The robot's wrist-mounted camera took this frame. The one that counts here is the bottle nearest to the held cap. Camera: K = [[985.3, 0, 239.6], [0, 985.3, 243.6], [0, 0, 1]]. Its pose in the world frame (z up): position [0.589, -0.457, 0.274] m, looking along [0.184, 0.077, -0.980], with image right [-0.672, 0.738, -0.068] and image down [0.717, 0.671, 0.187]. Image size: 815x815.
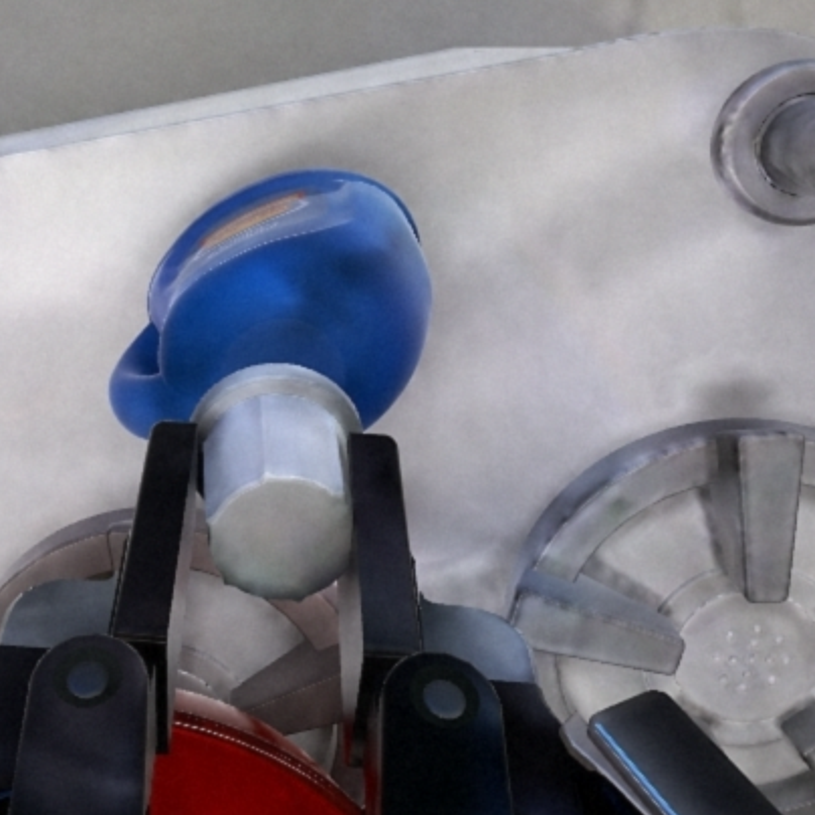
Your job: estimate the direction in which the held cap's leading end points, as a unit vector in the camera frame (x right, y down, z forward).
[-0.02, -0.36, 0.93]

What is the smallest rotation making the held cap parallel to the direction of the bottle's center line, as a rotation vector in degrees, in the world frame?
[10, -4, 0]

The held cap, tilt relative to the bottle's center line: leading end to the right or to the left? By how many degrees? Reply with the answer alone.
6 degrees left

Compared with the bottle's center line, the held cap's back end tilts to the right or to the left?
Right

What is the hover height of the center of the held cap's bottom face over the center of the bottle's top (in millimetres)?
33

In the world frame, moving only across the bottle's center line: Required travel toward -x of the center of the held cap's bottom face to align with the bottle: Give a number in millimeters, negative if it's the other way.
-1

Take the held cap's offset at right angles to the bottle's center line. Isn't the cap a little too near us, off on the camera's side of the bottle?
Yes

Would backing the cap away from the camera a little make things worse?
No

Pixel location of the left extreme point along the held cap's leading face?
x=186, y=435

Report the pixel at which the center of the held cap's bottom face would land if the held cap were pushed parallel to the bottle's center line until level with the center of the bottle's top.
x=280, y=370

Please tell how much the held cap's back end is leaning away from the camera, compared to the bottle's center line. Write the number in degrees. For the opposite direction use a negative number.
10

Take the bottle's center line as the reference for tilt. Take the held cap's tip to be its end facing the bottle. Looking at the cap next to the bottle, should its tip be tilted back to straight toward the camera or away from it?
Its tip should be tilted back away from the camera.

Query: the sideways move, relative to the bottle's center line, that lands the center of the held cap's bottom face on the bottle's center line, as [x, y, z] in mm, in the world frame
[1.2, 1.1, 0.0]

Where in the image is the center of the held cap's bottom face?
x=274, y=439

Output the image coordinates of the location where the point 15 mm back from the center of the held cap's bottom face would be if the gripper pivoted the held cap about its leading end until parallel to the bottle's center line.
x=270, y=482

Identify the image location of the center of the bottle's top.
x=280, y=378

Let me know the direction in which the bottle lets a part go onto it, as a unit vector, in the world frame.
[0.00, 0.00, -1.00]

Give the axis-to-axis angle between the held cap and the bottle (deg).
11
